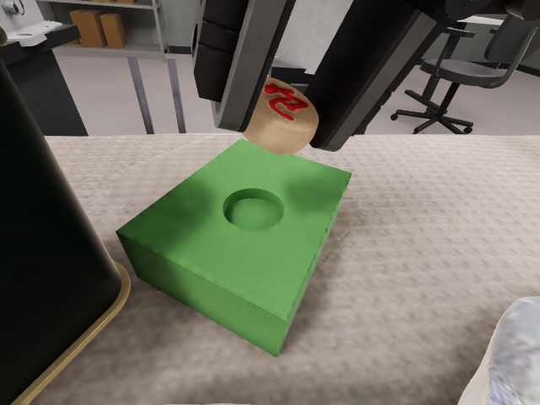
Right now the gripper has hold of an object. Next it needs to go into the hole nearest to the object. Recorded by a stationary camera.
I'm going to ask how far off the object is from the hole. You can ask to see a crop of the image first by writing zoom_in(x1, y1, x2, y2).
zoom_in(100, 50, 340, 290)
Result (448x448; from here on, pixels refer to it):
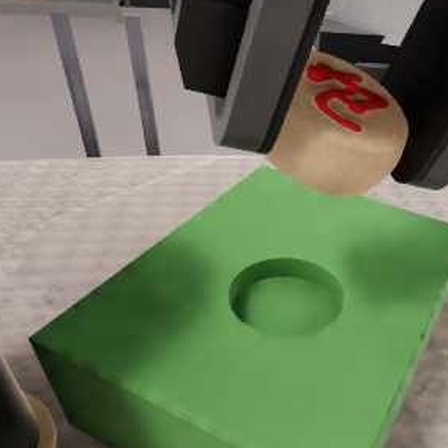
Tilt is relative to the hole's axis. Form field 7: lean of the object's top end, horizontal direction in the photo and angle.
Right, 19°
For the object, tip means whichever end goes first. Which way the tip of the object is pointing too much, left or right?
It points too much to the left.
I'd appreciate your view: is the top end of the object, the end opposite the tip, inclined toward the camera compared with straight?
Yes
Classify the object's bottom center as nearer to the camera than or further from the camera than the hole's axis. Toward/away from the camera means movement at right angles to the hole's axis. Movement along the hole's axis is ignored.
Nearer
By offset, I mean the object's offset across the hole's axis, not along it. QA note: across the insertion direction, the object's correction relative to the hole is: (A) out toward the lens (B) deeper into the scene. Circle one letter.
B
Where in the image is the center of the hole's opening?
x=286, y=293
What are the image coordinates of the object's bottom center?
x=315, y=147
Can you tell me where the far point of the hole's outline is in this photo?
x=289, y=258
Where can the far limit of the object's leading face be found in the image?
x=320, y=109
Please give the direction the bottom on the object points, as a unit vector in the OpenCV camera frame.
[-0.40, 0.57, 0.71]
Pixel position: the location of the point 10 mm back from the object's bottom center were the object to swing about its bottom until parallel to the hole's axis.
x=320, y=83
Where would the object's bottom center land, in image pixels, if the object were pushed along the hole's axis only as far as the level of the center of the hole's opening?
x=302, y=310
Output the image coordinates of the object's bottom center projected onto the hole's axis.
x=294, y=132
